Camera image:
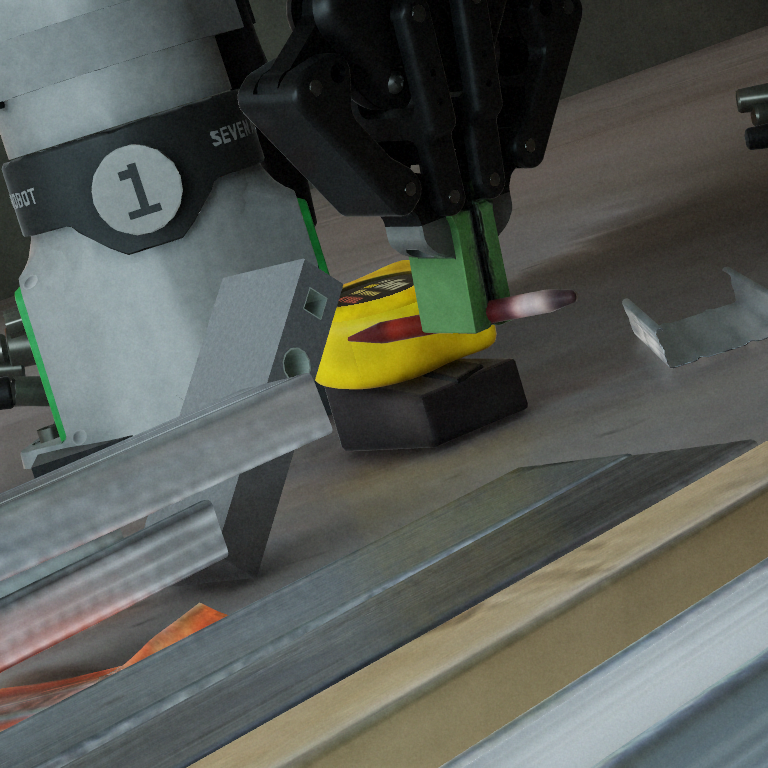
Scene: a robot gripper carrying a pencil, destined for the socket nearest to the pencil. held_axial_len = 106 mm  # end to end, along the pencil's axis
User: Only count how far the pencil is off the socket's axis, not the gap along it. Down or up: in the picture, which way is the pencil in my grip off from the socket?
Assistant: up
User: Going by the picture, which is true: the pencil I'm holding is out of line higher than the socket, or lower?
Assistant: higher
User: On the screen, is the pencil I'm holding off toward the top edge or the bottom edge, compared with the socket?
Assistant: top
